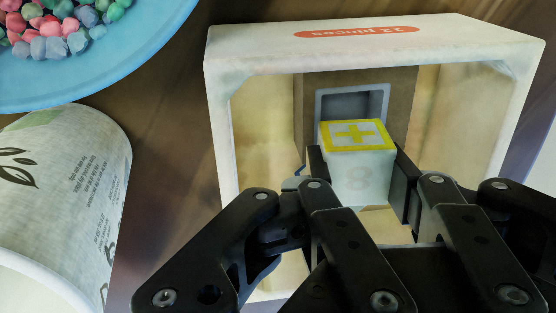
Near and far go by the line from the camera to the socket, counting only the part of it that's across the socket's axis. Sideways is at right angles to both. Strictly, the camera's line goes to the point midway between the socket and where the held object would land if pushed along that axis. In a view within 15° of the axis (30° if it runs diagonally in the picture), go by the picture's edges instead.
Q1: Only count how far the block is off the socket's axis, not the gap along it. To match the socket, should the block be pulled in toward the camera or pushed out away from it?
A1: Pulled in
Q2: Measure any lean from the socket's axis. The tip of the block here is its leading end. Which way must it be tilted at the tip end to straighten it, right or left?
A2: left
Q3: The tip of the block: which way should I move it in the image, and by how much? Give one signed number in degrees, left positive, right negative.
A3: 7°
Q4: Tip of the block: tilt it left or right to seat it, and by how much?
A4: Left by 7°
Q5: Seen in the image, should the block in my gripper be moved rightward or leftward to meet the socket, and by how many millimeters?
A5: Rightward, 7.8 mm
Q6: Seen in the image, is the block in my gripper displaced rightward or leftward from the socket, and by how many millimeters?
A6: Leftward, 7.8 mm
